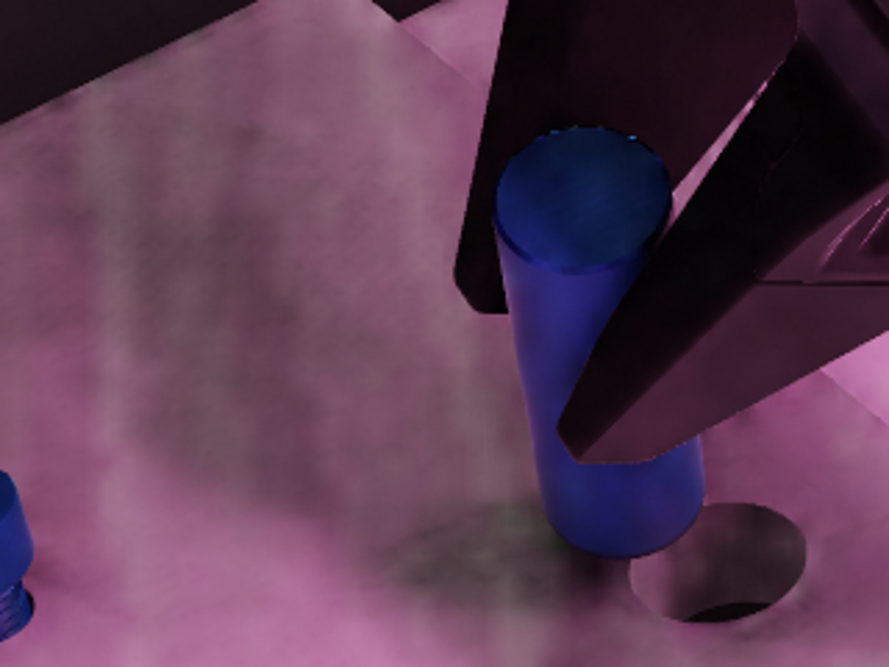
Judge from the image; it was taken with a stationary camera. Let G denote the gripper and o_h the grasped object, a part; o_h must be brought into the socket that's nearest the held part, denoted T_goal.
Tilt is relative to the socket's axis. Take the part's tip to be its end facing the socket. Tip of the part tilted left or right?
Left
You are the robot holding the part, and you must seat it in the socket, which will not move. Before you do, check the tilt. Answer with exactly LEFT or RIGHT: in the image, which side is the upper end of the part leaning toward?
RIGHT
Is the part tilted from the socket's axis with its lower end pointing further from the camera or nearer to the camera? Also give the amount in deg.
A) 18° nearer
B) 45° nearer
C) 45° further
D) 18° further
D
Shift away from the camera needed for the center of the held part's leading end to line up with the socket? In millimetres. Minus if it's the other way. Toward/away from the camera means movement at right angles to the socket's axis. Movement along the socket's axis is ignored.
-5.4
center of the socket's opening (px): (717,561)
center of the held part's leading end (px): (623,491)
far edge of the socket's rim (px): (705,504)
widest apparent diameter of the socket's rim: 175 px
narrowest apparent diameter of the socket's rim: 116 px
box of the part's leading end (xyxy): [542, 422, 705, 562]
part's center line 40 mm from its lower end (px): (590,257)
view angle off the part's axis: 32°
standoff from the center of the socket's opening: 6.4 mm
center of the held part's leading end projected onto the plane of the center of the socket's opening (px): (633,540)
